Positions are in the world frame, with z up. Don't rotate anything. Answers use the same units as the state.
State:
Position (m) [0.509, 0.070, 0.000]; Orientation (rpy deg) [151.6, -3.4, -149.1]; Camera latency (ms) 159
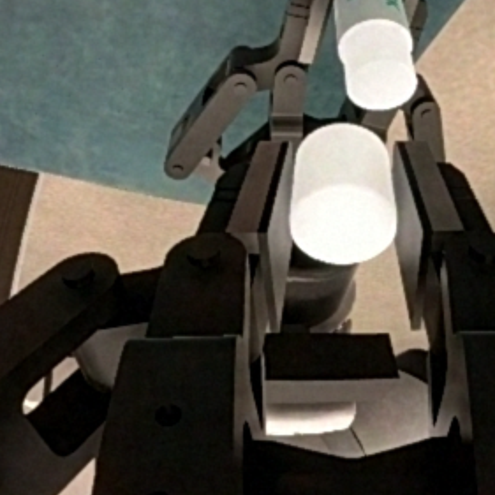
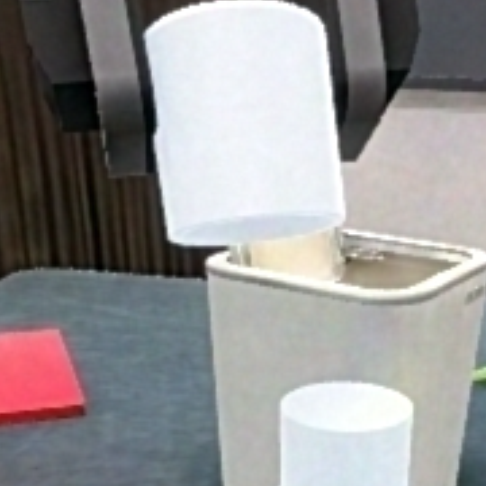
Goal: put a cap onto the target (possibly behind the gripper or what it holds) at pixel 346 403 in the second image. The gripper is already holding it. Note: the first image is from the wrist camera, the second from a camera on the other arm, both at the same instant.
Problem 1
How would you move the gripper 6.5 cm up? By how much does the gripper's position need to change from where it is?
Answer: [0.000, 0.000, 0.065]
